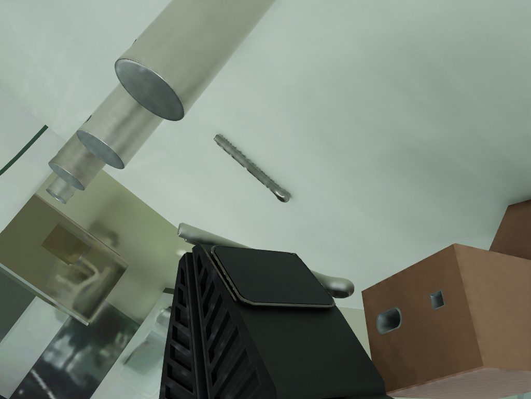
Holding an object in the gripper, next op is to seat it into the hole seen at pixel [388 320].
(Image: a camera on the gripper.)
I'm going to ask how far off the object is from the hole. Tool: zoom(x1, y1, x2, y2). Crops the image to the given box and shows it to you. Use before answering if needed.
zoom(270, 260, 400, 390)
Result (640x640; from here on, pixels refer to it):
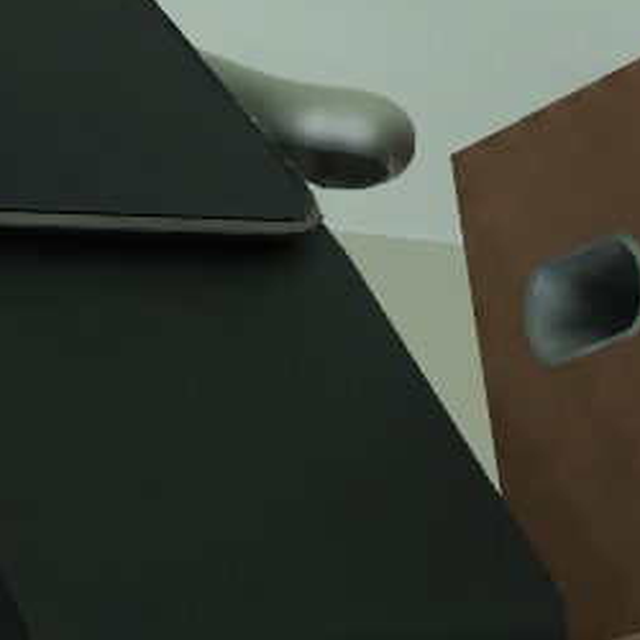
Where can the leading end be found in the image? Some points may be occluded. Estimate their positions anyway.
(400, 159)
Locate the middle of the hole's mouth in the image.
(585, 298)
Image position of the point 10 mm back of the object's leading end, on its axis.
(258, 108)
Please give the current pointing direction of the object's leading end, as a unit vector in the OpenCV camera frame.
[0.85, 0.35, 0.40]
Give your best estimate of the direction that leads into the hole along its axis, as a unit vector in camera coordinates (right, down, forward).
[0.87, 0.20, 0.45]
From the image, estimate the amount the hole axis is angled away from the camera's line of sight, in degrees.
49 deg
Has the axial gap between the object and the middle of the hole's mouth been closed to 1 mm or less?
No
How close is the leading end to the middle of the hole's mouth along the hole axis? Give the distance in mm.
9 mm
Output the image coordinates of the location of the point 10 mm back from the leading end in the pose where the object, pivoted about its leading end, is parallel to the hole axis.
(254, 137)
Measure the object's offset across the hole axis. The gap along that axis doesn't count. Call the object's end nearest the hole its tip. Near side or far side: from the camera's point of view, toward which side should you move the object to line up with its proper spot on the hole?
Near side
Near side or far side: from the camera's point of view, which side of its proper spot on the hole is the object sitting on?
Far side
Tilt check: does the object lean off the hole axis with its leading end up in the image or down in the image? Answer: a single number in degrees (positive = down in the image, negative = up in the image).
+9
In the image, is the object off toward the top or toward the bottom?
Top
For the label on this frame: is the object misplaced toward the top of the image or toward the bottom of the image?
Top
